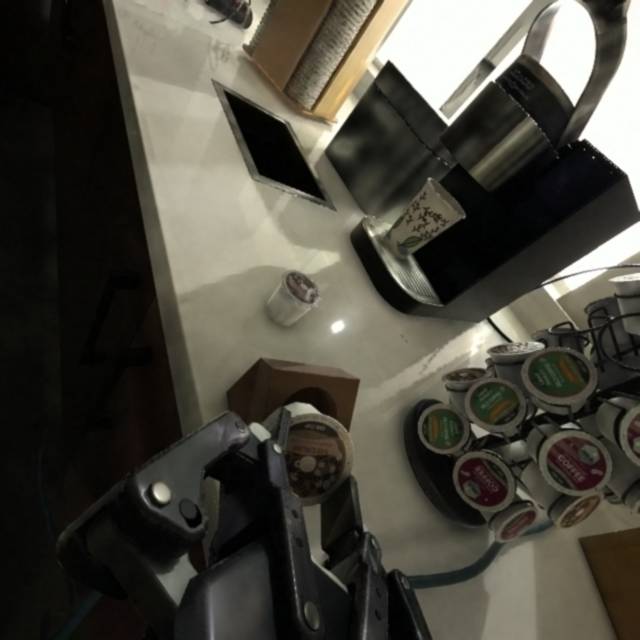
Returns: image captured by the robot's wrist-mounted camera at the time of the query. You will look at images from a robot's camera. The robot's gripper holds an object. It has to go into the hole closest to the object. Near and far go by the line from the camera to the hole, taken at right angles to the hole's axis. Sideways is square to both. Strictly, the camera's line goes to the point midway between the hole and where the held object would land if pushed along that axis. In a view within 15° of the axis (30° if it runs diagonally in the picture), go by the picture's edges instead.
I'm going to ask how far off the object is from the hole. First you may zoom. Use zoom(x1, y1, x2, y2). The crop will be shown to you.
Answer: zoom(230, 360, 380, 510)
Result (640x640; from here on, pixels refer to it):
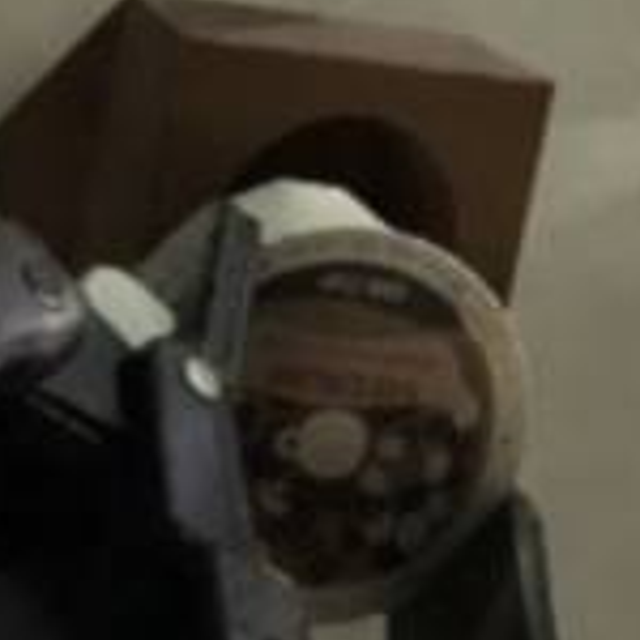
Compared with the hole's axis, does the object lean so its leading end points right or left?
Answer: right
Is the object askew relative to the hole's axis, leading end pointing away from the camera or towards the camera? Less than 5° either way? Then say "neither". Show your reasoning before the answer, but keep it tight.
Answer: Leading end at (286, 296)
30 mm back along its center line: (316, 377)
If it were straight, that would be at (361, 385)
The difference has a component of 34.5 px towards the camera
At about 6.29 px/mm, that's 34.5 / 6.29 = 5.5 mm
Its tail end leans asin(5.5 / 30) = 11° that way, so its leading end points away from the camera
Answer: away
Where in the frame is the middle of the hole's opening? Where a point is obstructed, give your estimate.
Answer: (335, 247)
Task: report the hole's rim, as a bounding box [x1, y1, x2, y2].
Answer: [203, 115, 457, 379]
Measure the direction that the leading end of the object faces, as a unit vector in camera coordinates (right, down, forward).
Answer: [-0.20, -0.05, 0.98]
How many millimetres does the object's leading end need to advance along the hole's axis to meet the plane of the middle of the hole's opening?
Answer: 4.6 mm
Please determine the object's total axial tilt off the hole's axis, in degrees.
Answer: 13°
